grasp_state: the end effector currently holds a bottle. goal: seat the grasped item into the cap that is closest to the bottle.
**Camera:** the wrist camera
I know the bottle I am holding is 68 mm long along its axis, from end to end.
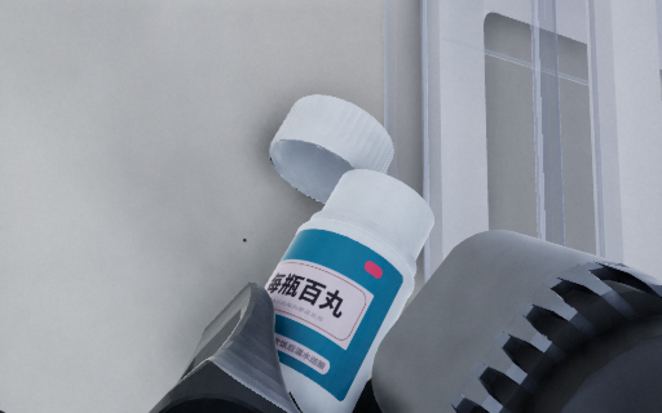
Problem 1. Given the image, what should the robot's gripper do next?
Tilt the bottle's back end 2° to the right, pivoting on its leading end. Move the bottle 21.8 mm to the left and 9.5 mm away from the viewer. Then slide it straight in.
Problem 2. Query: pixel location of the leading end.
(386, 203)
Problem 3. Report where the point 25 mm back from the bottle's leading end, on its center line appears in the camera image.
(348, 271)
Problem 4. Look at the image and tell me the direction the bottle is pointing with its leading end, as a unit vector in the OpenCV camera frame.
[0.45, -0.78, 0.44]
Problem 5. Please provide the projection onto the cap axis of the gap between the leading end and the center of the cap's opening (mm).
2.8
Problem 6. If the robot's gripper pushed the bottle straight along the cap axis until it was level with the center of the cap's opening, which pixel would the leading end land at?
(389, 195)
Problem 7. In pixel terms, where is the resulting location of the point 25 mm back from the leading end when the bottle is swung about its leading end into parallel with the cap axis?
(351, 274)
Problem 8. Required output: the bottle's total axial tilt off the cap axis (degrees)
2
